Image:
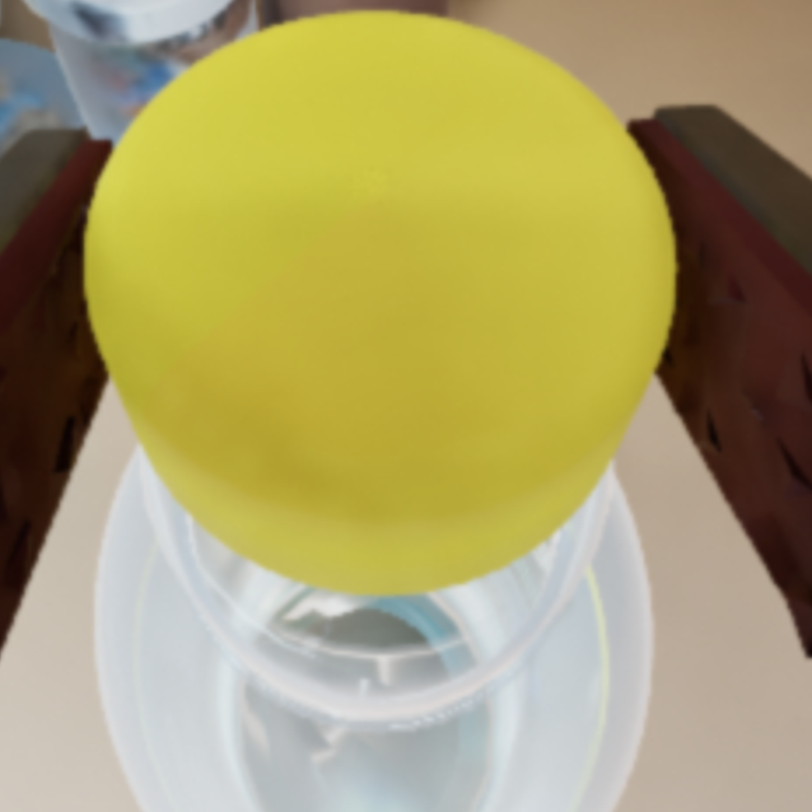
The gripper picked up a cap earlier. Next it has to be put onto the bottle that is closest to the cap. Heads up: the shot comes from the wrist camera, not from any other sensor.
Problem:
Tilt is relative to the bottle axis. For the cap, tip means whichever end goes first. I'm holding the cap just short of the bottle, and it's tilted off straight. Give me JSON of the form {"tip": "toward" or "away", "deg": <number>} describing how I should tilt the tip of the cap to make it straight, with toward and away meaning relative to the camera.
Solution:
{"tip": "away", "deg": 1.9}
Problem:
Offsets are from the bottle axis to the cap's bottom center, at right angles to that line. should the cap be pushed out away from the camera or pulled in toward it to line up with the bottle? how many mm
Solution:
pulled in toward the camera, 6.3 mm
